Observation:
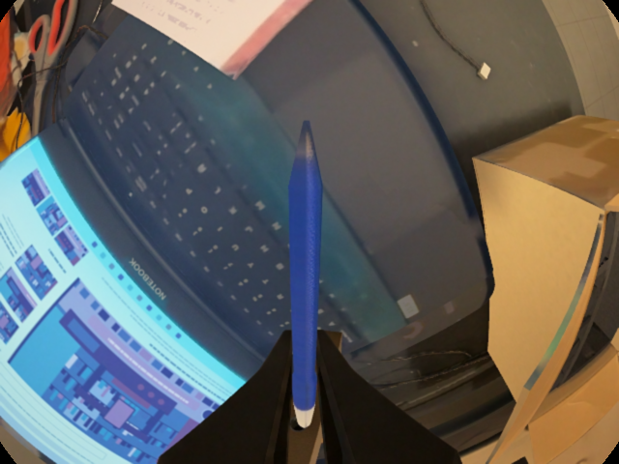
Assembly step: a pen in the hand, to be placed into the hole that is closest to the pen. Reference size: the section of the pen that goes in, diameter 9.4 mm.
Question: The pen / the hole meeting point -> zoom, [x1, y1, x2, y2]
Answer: [250, 360, 350, 460]
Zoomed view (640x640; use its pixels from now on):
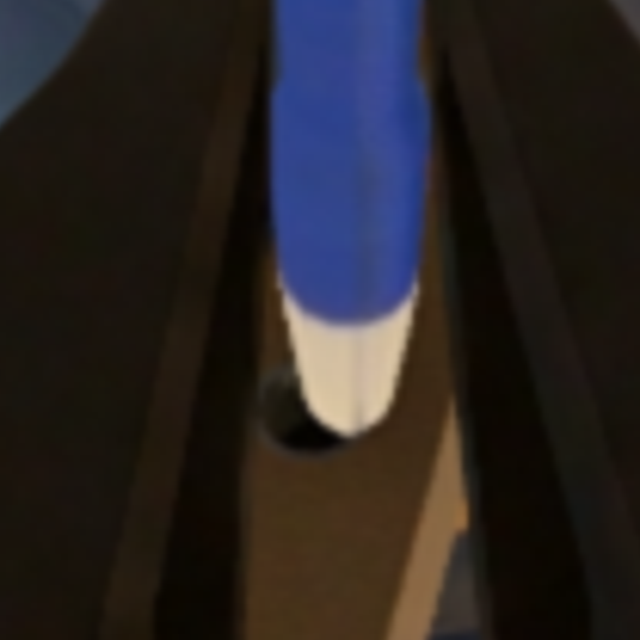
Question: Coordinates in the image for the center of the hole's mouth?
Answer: [310, 408]
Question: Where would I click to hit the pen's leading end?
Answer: [348, 423]
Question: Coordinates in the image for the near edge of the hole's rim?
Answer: [319, 452]
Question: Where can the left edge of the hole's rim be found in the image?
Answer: [258, 416]
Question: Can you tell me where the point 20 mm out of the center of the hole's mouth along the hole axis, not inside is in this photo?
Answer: [293, 327]
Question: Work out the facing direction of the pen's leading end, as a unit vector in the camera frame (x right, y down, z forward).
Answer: [-0.01, 0.92, 0.40]
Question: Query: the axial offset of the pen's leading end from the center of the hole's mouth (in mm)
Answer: 0.3
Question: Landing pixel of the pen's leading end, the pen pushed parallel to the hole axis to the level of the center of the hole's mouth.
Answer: [348, 424]
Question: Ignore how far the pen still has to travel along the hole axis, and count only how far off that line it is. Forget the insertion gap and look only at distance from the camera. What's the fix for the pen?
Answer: Move it away from the camera.
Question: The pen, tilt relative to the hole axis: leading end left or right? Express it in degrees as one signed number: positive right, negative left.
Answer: -4
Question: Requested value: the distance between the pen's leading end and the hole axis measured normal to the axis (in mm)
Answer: 4.2
